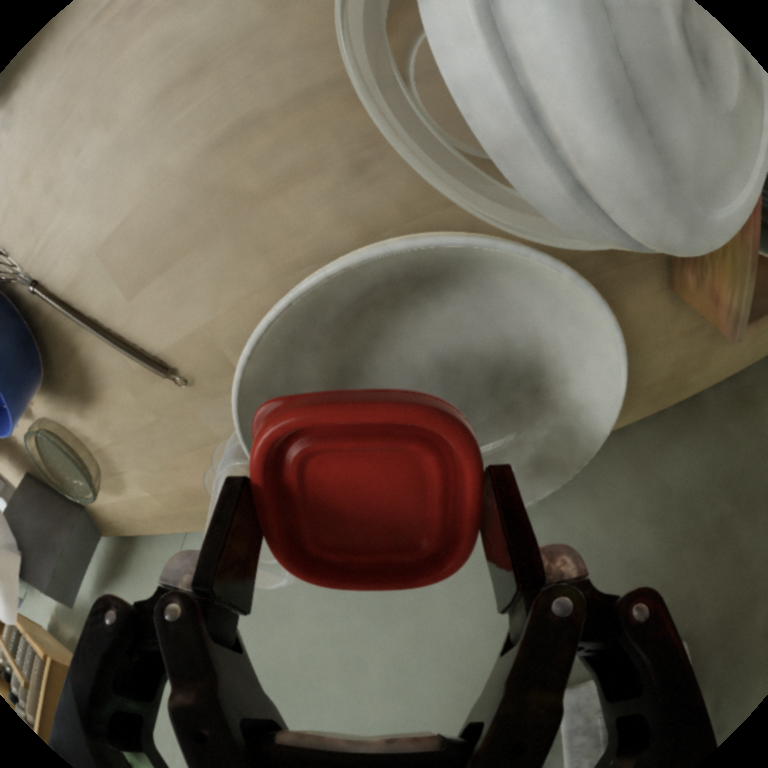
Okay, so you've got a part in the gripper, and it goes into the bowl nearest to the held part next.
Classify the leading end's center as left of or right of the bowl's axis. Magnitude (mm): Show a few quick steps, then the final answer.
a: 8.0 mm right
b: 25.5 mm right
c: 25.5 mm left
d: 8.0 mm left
Leading end at [364, 491], bowl at [439, 447]
Gap along the axis ≈ 19.5 mm
Pushed straight in, it lands at [366, 444]
Its miss has a component of 73.5 px left
Scale that way ≈ 2.88 px/mm
Offset = 73.5 / 2.88 = 25.5 mm
Answer: c

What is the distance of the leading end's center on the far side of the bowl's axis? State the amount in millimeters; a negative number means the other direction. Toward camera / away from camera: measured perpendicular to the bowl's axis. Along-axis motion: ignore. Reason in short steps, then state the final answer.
Leading end at [364, 491], bowl at [439, 447]
Gap along the axis ≈ 19.5 mm
Pushed straight in, it lands at [366, 444]
Its miss has a component of 7.6 px towards the camera
Scale that way ≈ 1.84 px/mm
Offset = 7.6 / 1.84 = 4.1 mm
Answer: -4.1

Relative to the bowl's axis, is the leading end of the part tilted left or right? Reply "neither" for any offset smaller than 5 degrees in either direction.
neither

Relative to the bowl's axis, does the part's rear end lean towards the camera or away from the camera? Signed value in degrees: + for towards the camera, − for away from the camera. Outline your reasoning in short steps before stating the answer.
If it were straight, the part would be seen about 58° from end-on
It's seen about 32° from end-on
Its rear end leans 58 - 32 = 26° towards the camera, so its leading end points away from the camera
Answer: 26
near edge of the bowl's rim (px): [445, 245]
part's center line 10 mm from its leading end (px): [361, 510]
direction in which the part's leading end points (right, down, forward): [0.01, -0.24, 0.97]
